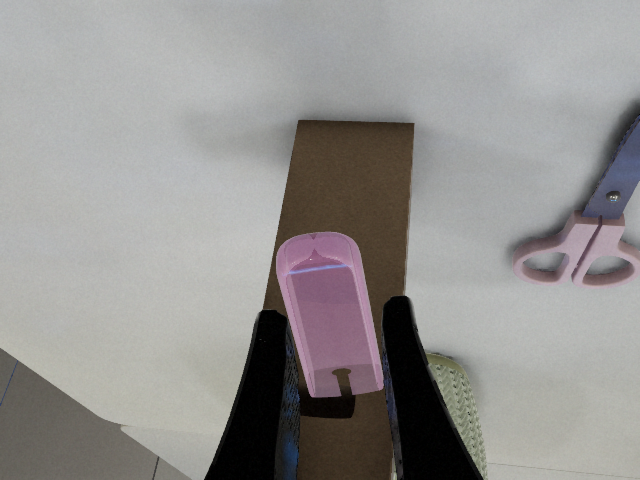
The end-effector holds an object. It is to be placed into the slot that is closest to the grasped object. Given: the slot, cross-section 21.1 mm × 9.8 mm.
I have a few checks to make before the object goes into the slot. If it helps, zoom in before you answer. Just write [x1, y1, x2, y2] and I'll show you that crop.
[280, 200, 530, 450]
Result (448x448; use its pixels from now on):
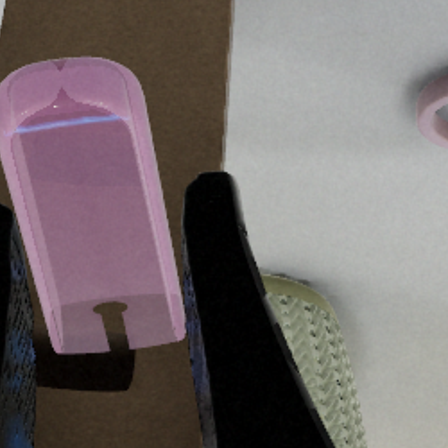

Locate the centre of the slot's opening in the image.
[65, 357]

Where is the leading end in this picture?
[117, 323]

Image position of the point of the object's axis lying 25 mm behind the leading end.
[102, 258]

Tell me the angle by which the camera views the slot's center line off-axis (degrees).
19

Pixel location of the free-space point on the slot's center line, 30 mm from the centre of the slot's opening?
[42, 285]

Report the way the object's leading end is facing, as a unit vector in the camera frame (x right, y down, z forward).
[0.10, 0.50, 0.86]

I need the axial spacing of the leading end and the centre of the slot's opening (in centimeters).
1.63

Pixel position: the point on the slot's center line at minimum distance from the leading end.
[53, 320]

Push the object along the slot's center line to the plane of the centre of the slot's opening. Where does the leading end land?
[124, 359]

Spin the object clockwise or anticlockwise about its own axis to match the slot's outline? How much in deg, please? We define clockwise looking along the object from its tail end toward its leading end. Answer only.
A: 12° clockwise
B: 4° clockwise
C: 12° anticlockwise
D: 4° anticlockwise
A

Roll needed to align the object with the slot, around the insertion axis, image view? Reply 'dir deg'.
cw 12

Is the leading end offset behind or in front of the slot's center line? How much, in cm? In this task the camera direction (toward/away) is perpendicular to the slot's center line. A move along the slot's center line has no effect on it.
0.28 cm in front

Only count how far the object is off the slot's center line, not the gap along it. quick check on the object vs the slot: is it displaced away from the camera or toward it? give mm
toward the camera, 2.8 mm

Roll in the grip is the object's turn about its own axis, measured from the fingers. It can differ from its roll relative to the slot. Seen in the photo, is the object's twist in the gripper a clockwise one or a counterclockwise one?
It's a counterclockwise twist.

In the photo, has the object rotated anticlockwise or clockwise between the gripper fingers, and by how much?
It has rotated 3° anticlockwise between the fingers.

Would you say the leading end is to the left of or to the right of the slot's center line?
Right

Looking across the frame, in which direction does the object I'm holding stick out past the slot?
To the right.

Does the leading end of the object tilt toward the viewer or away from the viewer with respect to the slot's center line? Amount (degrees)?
1° away

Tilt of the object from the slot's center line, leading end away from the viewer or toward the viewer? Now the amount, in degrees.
1° away

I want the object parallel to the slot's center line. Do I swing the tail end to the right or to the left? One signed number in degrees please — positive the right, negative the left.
1

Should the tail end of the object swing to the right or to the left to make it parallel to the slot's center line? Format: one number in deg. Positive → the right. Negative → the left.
1
